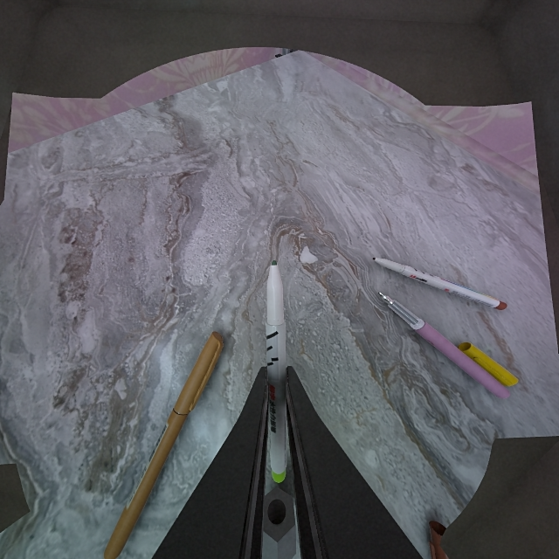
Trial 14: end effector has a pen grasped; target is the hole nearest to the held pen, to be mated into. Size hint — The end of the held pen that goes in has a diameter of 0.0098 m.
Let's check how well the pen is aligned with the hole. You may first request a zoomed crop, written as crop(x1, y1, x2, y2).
crop(190, 390, 350, 550)
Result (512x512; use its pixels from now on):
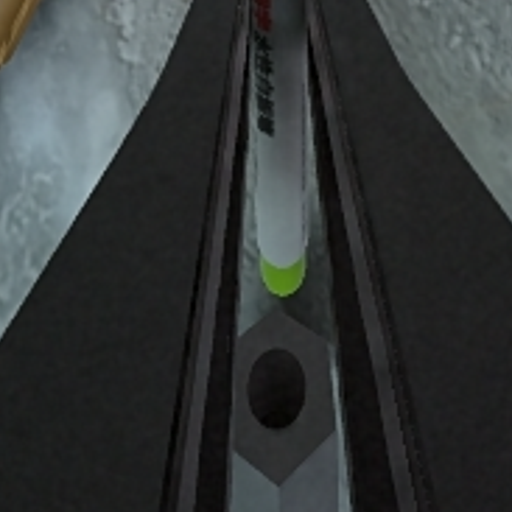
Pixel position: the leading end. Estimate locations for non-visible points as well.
(283, 266)
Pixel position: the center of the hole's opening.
(276, 386)
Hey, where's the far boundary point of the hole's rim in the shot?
(276, 347)
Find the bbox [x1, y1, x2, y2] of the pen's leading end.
[261, 237, 305, 297]
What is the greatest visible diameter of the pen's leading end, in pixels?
60 px
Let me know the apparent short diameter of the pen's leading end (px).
44 px
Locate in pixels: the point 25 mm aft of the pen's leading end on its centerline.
(281, 159)
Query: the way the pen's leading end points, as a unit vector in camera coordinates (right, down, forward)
[0.02, 0.99, 0.17]
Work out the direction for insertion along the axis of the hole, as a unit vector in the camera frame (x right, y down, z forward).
[0.01, 1.00, -0.04]
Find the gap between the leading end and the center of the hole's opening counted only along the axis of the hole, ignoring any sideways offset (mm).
18.3 mm
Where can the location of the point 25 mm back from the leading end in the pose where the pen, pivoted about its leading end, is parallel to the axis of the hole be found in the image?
(281, 131)
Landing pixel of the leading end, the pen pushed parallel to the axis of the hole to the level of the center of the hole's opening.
(284, 366)
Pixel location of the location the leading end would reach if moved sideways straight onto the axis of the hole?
(275, 283)
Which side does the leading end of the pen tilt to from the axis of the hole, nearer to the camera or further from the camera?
Further
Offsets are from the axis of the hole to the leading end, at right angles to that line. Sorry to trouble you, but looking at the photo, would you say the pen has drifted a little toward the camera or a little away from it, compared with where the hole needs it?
away
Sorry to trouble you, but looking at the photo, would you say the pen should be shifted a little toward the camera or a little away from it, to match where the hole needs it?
toward
